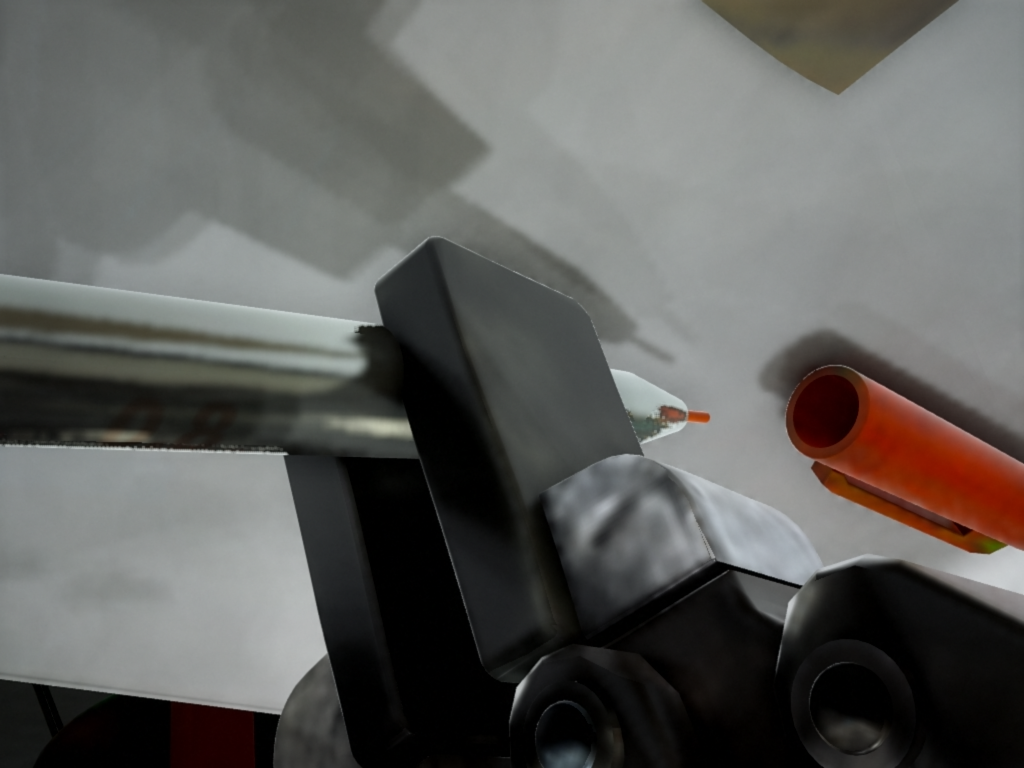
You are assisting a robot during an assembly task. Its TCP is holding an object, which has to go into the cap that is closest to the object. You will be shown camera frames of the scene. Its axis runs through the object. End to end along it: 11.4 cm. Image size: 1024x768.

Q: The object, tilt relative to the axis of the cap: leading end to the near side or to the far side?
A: Far side

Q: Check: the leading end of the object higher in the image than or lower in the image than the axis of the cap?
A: Lower

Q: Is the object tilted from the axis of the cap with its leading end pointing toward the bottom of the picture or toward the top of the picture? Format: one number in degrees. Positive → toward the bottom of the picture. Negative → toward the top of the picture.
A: -8

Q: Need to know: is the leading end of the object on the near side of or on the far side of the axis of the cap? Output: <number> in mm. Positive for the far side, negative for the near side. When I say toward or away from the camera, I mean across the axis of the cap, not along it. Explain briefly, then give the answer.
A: Leading end at [705, 417], cap at [825, 411]
Gap along the axis ≈ 14.9 mm
Pushed straight in, it lands at [777, 449]
Its miss has a component of 27.0 px to the far side
Scale that way ≈ 6.34 px/mm
Offset = 27.0 / 6.34 = 4.3 mm
=> 4.3

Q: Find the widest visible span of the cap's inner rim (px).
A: 77 px

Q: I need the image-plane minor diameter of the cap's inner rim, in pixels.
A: 62 px

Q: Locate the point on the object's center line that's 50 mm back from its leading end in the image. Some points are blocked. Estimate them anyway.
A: [441, 396]

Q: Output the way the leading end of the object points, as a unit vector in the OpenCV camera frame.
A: [0.59, 0.06, 0.80]

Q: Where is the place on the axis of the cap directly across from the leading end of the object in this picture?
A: [754, 376]
